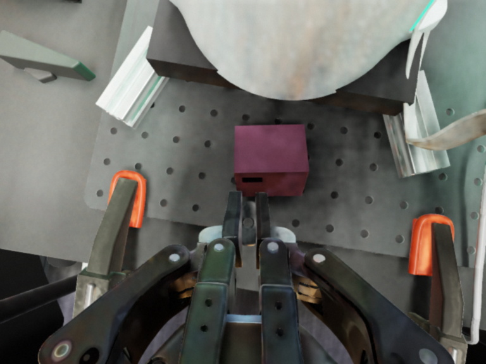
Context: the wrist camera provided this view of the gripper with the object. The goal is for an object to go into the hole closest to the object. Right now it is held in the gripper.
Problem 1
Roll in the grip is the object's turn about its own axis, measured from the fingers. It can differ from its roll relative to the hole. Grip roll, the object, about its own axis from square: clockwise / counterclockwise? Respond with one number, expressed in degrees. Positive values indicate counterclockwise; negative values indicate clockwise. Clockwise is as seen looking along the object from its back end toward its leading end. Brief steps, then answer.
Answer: Across its leading end, its midline runs from (239, 201) to (256, 201)
Square in the fingers, that would run from (239, 201) to (256, 201)
So it's rolled about 0°
So: 0
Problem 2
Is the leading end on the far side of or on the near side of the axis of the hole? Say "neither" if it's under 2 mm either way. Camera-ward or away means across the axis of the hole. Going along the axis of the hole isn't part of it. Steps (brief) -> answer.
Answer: Leading end at (248, 201), hole at (252, 179)
Gap along the axis ≈ 19.7 mm
Pushed straight in, it lands at (248, 172)
Its miss has a component of 7.4 px to the near side
Scale that way ≈ 0.75 px/mm
Offset = 7.4 / 0.75 = 9.9 mm
So: near side
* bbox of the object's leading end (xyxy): [239, 200, 256, 202]
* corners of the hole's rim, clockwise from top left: (241, 177), (262, 177), (262, 182), (242, 182)
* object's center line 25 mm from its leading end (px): (248, 244)
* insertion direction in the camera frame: [0.01, -0.89, 0.46]
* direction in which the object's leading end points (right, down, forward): [0.00, -0.94, 0.33]
